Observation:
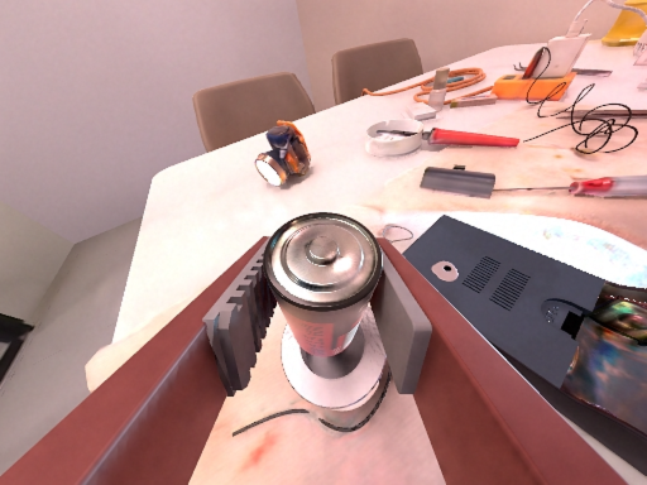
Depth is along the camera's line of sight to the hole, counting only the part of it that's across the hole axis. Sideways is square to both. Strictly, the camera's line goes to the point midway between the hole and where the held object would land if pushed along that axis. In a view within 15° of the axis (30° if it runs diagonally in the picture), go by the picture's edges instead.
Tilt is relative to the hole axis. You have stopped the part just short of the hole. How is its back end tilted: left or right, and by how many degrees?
Right, 7°

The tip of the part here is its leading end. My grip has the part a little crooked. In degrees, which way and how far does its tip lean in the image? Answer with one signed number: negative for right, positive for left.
7°

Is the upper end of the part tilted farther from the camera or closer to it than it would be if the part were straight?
closer

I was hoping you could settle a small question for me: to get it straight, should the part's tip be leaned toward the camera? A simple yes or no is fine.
Yes

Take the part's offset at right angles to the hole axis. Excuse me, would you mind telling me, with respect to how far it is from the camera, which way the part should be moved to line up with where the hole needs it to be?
Nearer the camera

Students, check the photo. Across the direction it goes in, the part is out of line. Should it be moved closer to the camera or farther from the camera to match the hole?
Closer
